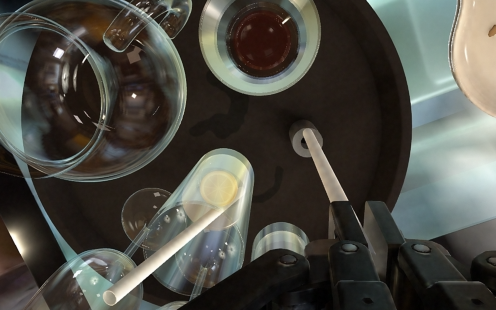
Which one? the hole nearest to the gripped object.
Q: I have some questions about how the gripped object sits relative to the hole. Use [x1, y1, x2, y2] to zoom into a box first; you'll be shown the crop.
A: [250, 80, 350, 180]
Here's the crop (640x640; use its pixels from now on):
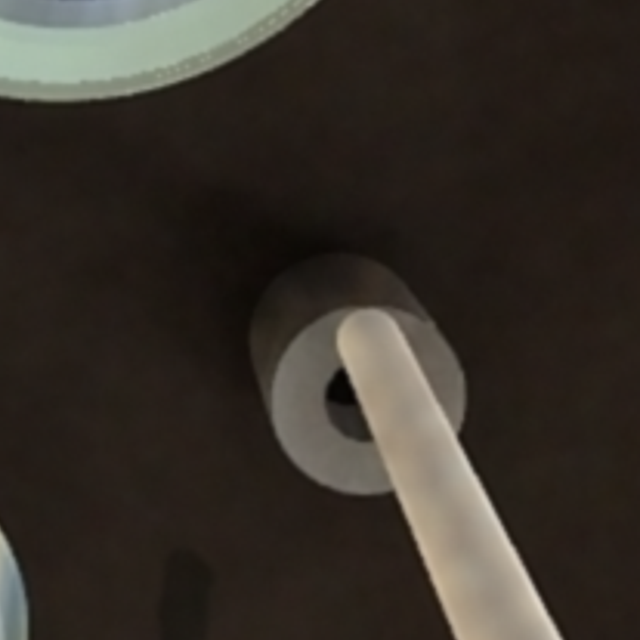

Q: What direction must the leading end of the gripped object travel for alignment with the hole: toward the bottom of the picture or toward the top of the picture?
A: Down

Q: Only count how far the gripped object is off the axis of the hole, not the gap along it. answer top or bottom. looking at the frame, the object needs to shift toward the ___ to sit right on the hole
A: bottom

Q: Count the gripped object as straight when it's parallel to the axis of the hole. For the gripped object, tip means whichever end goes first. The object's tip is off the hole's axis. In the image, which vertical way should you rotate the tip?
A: Down

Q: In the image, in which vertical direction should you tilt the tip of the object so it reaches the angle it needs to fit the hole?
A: Down
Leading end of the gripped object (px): (368, 339)
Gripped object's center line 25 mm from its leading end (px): (390, 386)
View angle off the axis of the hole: 12°
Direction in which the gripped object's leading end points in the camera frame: [0.03, -0.27, 0.96]
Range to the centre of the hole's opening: 35.1 cm
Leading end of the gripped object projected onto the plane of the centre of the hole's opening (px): (363, 330)
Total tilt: 3°
